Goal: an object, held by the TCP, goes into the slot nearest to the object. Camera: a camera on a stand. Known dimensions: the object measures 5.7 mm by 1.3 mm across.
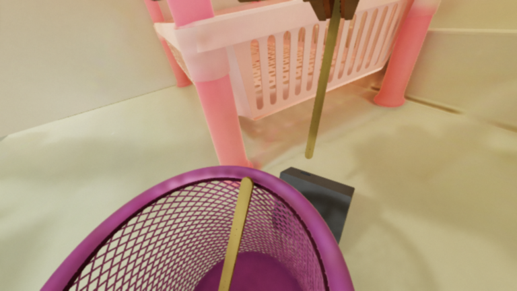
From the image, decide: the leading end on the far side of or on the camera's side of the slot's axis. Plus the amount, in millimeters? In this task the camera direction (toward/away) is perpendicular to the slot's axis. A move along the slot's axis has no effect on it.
Hard to tell from this view: somewhere between 8.0 mm to the camera's side and 2.0 mm to the far side. A closer look or another angle would help.

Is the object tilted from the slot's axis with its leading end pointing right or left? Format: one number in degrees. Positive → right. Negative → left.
1.0

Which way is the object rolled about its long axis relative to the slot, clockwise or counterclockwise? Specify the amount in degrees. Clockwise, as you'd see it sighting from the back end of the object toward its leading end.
Unclear from this view: somewhere between 7.0° counterclockwise and 67.0° counterclockwise. A closer look or another angle would help.

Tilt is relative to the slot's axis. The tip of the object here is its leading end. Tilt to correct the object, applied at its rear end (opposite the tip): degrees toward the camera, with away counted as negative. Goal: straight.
-7.5°

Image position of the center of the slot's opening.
[305, 173]

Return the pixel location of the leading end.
[308, 158]

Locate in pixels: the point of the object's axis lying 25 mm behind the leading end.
[314, 126]

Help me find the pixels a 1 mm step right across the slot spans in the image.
1.3

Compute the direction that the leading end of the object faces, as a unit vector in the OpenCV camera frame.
[-0.09, 0.94, 0.33]

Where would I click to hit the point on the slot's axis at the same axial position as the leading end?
[308, 158]

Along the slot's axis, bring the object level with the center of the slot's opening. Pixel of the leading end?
[304, 173]
